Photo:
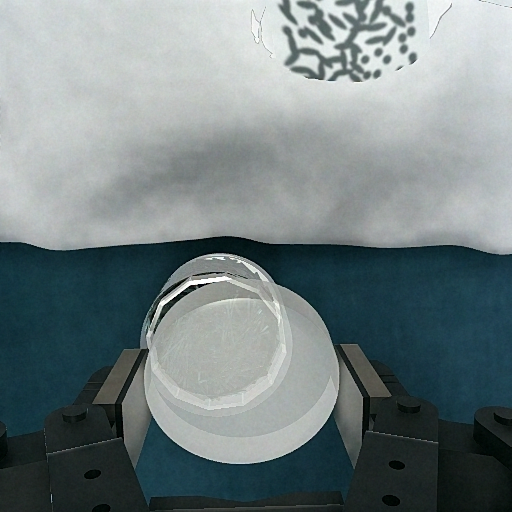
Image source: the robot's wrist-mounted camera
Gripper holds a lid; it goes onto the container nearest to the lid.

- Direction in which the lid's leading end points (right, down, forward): [-0.04, -0.35, 0.94]
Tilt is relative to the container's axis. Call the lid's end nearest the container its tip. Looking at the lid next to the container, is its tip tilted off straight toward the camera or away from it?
Its tip is tilted off toward the camera.
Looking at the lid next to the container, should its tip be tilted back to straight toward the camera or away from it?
Its tip should be tilted back away from the camera.
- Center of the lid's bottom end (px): [242, 362]
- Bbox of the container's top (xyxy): [148, 278, 284, 408]
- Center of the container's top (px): [216, 344]
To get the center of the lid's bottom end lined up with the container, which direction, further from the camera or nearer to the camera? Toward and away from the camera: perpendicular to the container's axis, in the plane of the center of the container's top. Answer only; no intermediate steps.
Further
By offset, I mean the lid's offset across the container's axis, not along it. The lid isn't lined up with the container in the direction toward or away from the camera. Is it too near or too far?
Too near
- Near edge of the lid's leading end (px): [248, 278]
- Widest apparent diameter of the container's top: 139 px
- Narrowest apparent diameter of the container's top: 129 px
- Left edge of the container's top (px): [146, 340]
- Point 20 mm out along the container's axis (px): [213, 367]
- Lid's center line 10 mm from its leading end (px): [242, 382]
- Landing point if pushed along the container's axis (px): [241, 336]
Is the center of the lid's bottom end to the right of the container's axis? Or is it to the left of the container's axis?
Right
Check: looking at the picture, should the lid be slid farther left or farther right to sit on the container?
Farther left
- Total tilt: 10 deg
